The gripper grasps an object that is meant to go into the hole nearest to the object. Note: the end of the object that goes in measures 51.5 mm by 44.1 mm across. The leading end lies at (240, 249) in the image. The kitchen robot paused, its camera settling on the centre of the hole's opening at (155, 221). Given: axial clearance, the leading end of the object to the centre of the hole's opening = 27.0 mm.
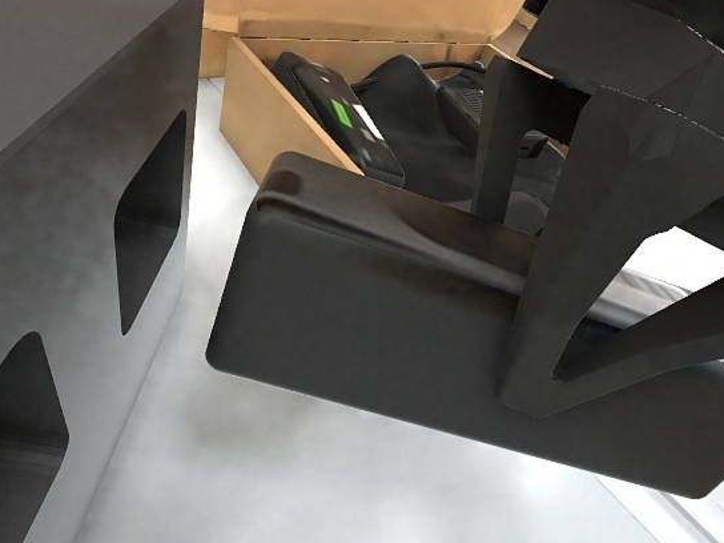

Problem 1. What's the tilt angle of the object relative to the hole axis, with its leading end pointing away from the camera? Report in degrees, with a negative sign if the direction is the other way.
-1

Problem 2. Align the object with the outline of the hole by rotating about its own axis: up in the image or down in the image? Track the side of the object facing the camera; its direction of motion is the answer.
Down

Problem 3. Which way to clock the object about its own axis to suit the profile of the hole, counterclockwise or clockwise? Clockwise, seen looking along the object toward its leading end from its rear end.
Counterclockwise

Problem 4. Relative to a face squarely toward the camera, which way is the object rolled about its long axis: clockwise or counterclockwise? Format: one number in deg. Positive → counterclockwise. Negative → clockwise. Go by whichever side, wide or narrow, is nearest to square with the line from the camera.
+34

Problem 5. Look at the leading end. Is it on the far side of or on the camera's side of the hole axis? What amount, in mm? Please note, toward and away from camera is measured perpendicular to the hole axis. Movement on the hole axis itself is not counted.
Camera's side, 15.0 mm

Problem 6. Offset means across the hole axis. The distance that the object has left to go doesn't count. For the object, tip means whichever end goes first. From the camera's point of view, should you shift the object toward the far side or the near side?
The far side

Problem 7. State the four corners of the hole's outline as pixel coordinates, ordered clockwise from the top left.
(187, 101), (180, 229), (122, 344), (112, 207)

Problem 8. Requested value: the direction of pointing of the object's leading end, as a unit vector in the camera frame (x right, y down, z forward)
[-0.94, -0.31, -0.15]

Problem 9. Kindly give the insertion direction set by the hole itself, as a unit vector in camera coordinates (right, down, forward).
[-0.96, -0.25, -0.15]

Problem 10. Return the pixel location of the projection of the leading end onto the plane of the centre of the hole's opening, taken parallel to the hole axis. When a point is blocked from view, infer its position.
(138, 225)
